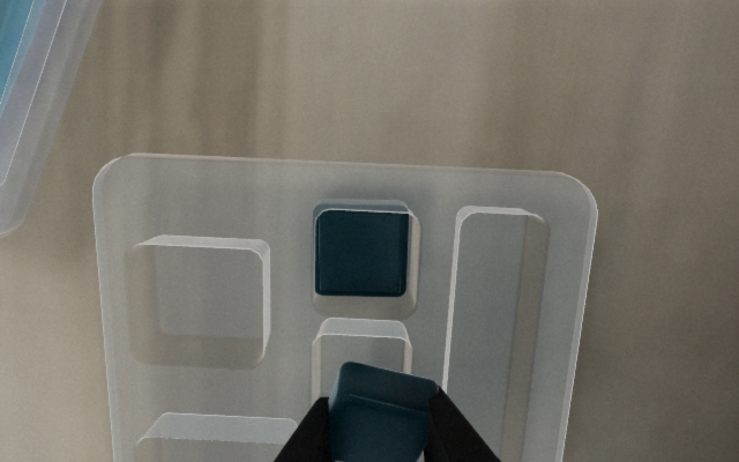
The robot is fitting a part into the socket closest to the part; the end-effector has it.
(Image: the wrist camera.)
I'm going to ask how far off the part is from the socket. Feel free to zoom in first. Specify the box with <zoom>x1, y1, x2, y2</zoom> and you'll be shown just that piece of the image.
<zoom>240, 232, 470, 462</zoom>
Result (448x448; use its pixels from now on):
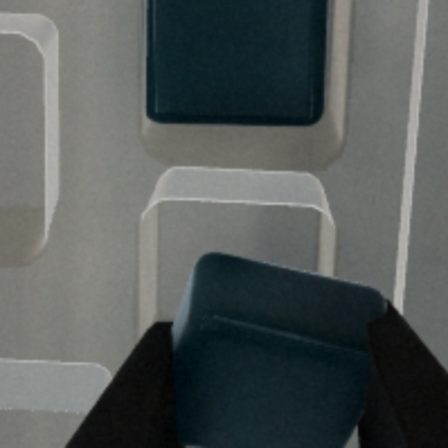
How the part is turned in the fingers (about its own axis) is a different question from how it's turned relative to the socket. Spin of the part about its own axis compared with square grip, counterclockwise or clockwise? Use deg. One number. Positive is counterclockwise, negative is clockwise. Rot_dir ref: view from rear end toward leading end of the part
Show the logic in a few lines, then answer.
Across its leading end, its midline runs from (177, 305) to (358, 343)
Square in the fingers, that would run from (174, 323) to (363, 325)
So it's rolled about 17° clockwise
Answer: -17
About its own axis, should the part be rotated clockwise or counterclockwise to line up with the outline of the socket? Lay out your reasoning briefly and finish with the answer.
Across its leading end, its midline runs from (177, 305) to (358, 343)
Matched to the socket, that would run from (174, 319) to (363, 329)
So it's rolled about 13° clockwise
Answer: Counterclockwise
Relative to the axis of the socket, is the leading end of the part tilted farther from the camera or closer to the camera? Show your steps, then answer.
If it were straight, the part would be seen about 31° from end-on
It's seen about 50° from end-on
Its rear end leans 50 - 31 = 19° farther from the camera, so its leading end points closer to the camera
Answer: Closer
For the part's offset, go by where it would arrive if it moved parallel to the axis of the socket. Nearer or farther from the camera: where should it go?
farther
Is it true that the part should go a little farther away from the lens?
Yes
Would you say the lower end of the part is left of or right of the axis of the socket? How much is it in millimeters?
3.8 mm right
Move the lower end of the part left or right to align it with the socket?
Left
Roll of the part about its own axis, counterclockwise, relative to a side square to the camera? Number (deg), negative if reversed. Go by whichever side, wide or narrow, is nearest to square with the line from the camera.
-15
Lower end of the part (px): (268, 324)
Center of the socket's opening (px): (234, 298)
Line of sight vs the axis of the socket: 30°
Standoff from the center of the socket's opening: 6.3 mm
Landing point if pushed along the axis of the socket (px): (269, 294)
